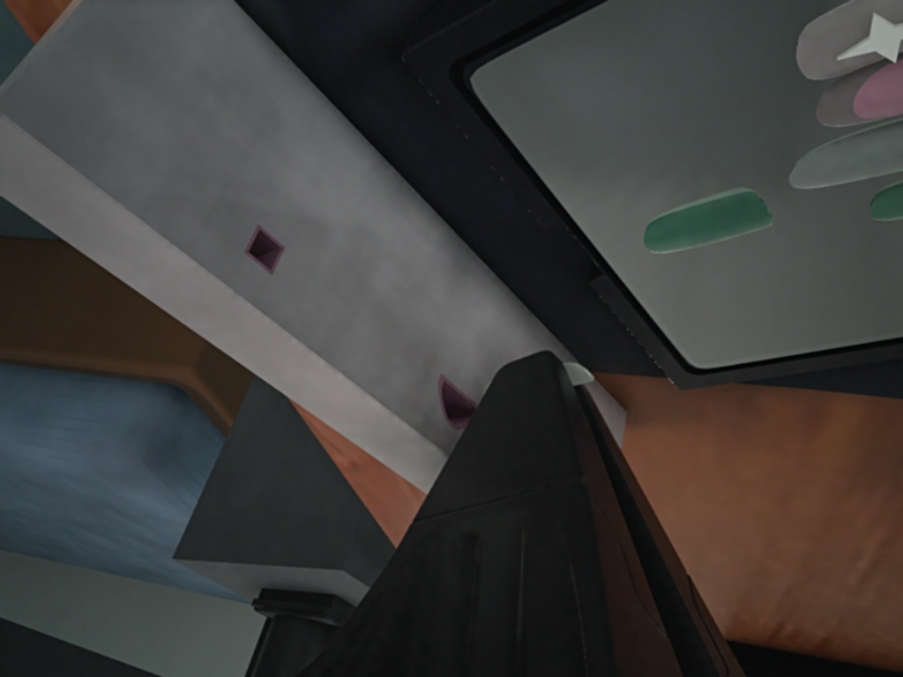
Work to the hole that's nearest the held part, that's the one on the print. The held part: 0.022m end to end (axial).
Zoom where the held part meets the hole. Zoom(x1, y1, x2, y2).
zoom(390, 250, 650, 510)
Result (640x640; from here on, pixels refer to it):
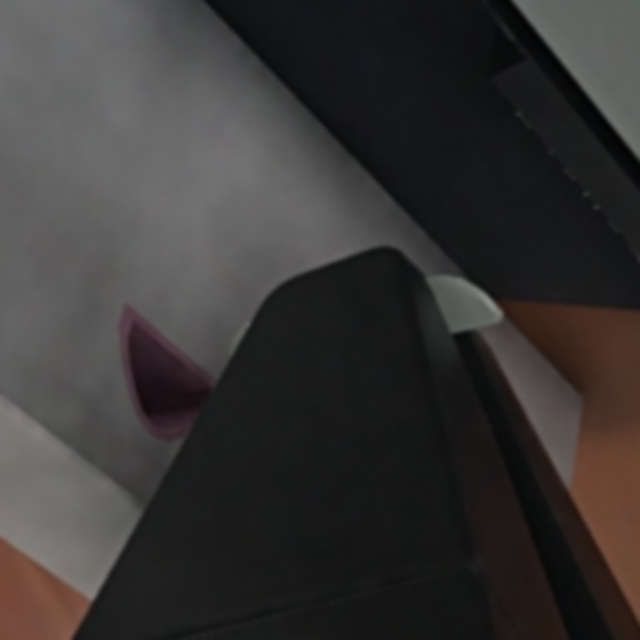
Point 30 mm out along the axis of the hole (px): (509, 334)
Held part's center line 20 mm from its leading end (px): (469, 310)
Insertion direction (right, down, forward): [-0.76, 0.18, 0.62]
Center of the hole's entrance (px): (163, 390)
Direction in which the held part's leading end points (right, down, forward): [-0.76, 0.19, 0.62]
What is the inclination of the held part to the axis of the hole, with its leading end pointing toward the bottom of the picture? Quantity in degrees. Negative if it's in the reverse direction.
1
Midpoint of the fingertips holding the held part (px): (393, 304)
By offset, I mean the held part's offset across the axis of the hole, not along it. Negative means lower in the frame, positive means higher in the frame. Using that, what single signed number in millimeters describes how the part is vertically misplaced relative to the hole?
+1.8 mm
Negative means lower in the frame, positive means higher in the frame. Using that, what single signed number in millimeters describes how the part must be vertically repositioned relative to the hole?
-1.8 mm
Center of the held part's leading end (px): (235, 354)
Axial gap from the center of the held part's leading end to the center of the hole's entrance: 7.4 mm
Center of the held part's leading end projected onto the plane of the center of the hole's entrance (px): (159, 367)
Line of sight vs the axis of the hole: 51°
